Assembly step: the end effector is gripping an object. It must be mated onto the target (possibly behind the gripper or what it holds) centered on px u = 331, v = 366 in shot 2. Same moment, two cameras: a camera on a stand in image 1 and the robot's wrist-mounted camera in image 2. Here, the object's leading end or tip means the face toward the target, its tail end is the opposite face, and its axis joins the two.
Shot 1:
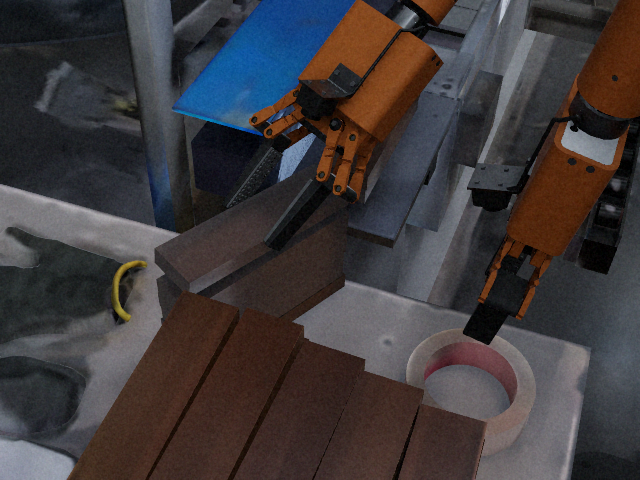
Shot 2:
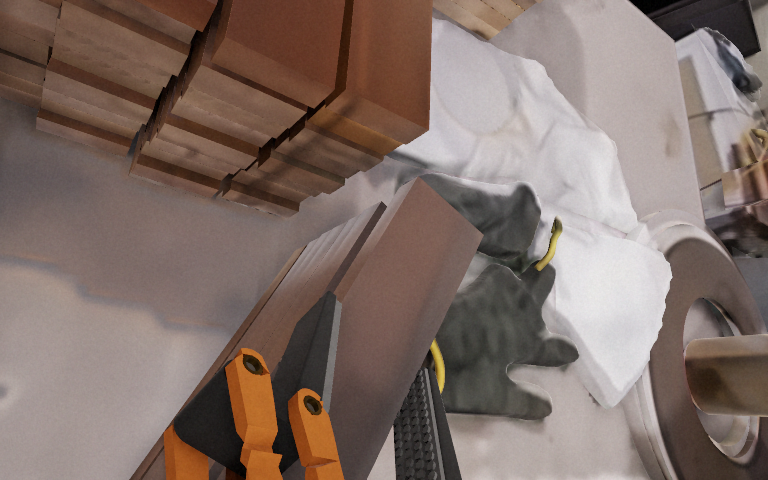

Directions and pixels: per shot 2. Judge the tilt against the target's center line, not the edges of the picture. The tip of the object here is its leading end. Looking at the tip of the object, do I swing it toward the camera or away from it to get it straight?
Toward

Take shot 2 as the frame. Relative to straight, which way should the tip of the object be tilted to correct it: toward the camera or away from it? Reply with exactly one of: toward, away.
toward
